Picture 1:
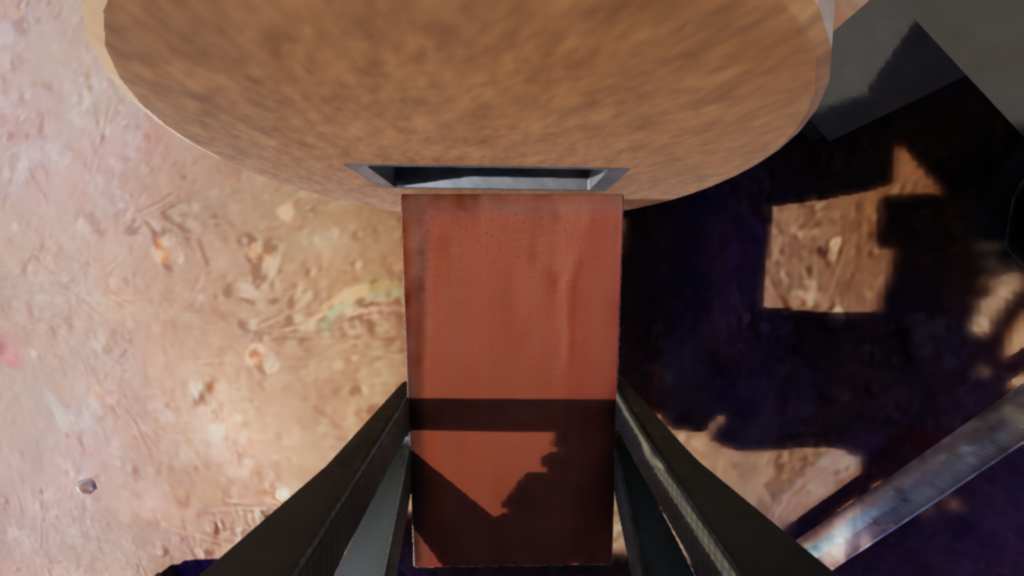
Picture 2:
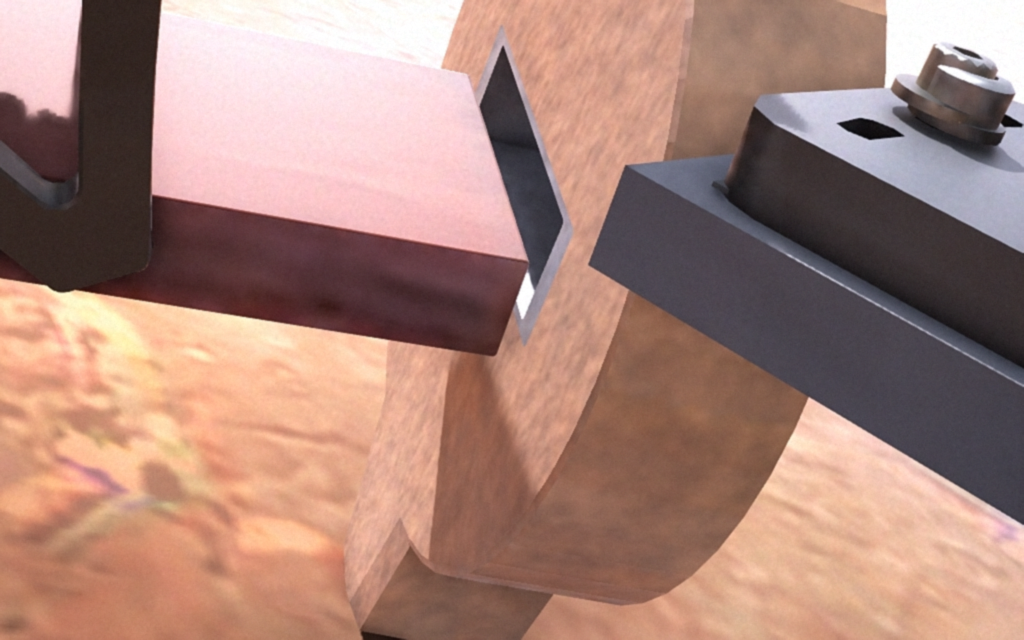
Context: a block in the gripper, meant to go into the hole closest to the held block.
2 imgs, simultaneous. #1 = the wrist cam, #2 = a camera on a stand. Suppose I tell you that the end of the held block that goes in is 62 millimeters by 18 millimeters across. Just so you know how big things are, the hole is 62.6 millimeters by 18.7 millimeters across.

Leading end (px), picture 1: (512, 199)
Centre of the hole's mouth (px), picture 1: (490, 179)
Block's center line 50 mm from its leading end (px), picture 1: (512, 359)
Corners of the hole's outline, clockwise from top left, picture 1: (366, 166), (608, 169), (589, 189), (394, 186)
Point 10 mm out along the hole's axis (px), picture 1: (489, 214)
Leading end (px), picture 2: (482, 207)
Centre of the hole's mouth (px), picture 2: (512, 173)
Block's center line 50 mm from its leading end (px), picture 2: (182, 152)
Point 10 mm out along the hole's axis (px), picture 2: (456, 159)
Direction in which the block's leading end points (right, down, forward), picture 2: [0.94, 0.15, 0.30]
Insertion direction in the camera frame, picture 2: [0.93, 0.20, 0.31]
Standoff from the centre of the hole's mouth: 4.8 mm
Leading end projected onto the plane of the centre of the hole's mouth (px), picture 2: (509, 213)
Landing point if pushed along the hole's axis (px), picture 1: (512, 183)
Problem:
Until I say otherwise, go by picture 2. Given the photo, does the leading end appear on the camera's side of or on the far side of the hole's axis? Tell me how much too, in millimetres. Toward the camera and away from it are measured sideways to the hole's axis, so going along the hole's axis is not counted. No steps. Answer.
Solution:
Camera's side, 4.0 mm
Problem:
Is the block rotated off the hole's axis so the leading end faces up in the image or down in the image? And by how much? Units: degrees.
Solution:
Up, 3 deg
